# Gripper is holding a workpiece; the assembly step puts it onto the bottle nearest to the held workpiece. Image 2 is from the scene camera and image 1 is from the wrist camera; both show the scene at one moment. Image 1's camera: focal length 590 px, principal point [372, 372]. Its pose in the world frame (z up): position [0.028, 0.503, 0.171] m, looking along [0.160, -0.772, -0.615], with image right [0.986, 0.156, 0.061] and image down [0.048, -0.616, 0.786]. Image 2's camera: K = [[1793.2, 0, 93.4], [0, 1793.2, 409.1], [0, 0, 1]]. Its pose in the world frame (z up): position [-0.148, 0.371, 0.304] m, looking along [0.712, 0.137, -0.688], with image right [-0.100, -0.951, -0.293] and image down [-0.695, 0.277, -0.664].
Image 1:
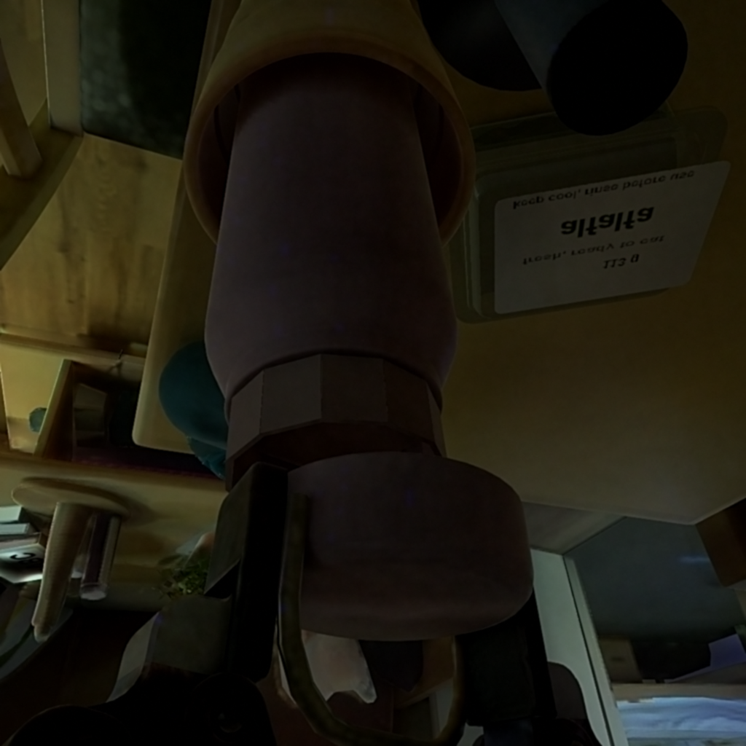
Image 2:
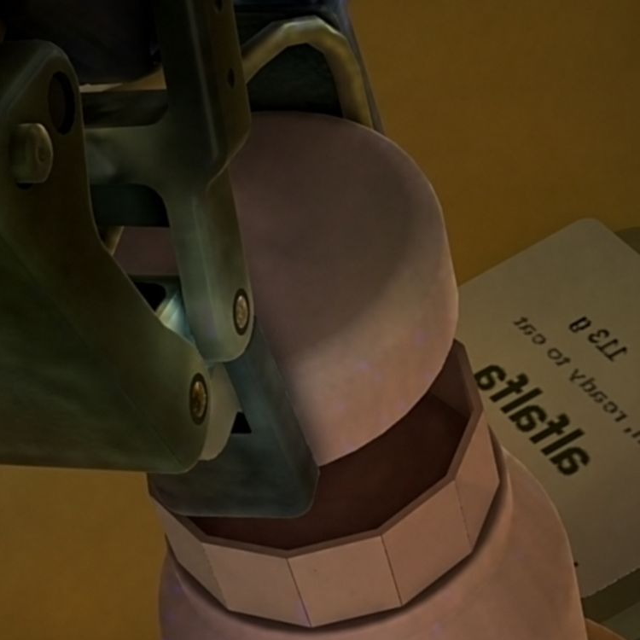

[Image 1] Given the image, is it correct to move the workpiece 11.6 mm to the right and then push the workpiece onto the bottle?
No. That move goes the wrong way. Tilt the workpiece's rear end 4° to the right, pivoting on its leading end. Shift the workpiece 11.6 mm to the left. Then guide it straight on.
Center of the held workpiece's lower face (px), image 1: [388, 517]
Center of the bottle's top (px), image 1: [336, 480]
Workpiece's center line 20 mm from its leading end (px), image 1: [389, 609]
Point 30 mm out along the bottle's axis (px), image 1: [340, 610]
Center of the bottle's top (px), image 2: [306, 419]
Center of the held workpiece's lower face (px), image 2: [263, 326]
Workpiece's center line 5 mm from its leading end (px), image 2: [256, 305]
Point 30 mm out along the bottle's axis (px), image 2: [262, 279]
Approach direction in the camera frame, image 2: [0.29, 0.66, 0.69]
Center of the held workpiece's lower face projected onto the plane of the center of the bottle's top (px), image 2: [278, 373]
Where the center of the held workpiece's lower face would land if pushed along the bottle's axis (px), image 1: [385, 476]
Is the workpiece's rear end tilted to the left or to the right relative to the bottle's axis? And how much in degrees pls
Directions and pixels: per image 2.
0°
